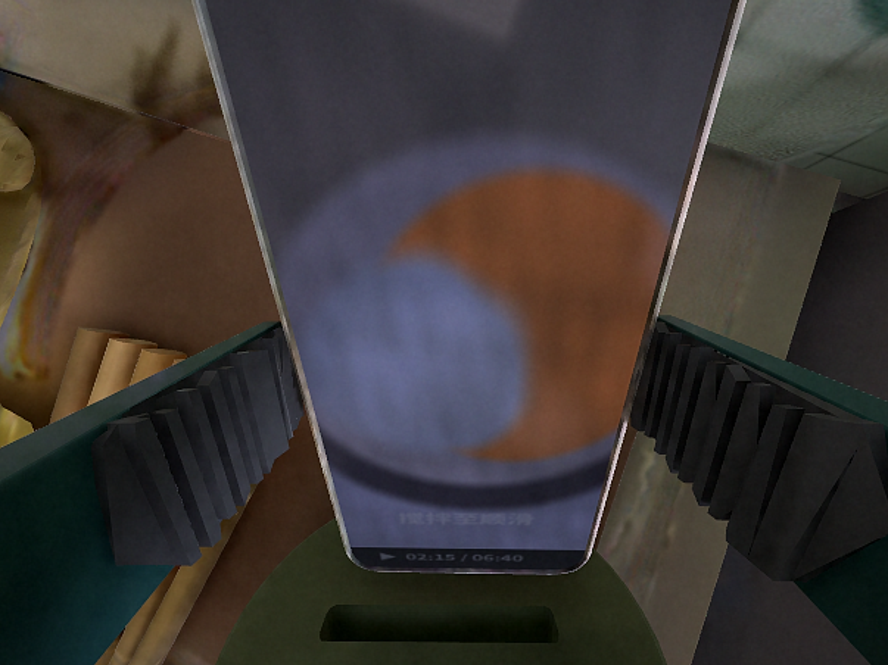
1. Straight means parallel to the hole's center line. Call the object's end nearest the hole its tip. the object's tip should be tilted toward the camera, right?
yes

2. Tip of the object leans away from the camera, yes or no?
Yes

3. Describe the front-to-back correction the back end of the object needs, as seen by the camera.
Leaning away from the camera

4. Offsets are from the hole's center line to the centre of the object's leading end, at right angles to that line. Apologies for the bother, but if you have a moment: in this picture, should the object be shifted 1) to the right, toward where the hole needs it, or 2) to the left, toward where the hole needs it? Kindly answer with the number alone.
2

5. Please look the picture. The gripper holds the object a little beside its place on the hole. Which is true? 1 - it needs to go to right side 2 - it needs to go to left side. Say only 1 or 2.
2

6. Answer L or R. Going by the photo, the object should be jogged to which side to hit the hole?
L

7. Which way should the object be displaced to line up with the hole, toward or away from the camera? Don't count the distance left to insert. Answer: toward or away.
toward
